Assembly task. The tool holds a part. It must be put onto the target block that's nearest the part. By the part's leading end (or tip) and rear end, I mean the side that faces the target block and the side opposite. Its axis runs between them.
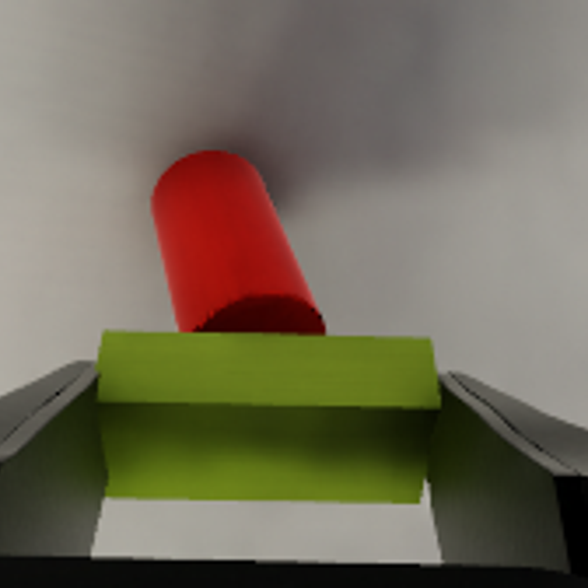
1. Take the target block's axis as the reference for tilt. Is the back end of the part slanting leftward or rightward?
It slants leftward.

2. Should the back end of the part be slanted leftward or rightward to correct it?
It should be slanted rightward.

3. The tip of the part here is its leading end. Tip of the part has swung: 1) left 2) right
2

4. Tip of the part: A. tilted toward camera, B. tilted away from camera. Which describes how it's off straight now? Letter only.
A

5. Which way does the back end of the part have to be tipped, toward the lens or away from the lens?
Toward the lens

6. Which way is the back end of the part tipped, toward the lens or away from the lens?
Away from the lens
